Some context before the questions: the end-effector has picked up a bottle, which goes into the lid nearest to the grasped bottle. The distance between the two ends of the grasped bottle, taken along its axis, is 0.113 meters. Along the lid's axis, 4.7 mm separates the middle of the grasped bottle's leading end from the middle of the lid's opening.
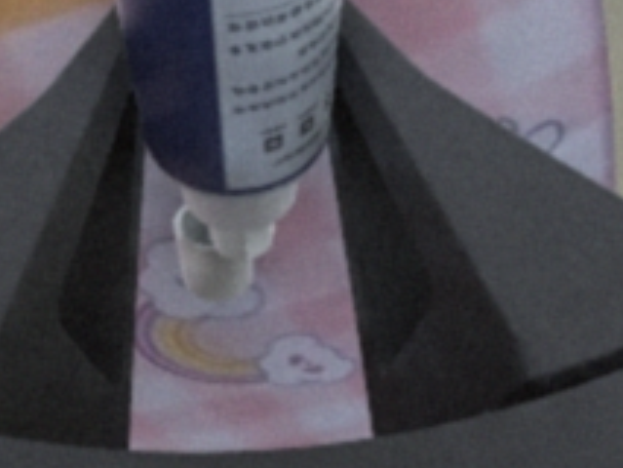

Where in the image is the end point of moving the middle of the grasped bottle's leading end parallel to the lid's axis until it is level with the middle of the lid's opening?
(242, 247)
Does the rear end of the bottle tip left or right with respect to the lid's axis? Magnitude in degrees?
left, 0.8°
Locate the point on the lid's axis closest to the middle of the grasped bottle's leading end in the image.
(212, 208)
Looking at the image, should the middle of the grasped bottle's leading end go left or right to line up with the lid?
left
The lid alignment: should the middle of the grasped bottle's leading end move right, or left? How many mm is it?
left, 6.2 mm
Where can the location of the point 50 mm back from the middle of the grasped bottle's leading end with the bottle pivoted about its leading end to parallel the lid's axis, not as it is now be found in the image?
(234, 49)
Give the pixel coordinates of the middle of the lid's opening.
(213, 221)
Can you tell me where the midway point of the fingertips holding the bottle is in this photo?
(230, 19)
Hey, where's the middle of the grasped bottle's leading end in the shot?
(242, 234)
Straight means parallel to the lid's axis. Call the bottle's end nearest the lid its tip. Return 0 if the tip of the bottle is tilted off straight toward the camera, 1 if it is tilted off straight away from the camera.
1
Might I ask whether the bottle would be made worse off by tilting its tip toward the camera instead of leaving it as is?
No
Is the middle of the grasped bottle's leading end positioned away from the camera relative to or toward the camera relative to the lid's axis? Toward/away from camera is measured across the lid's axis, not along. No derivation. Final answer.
toward
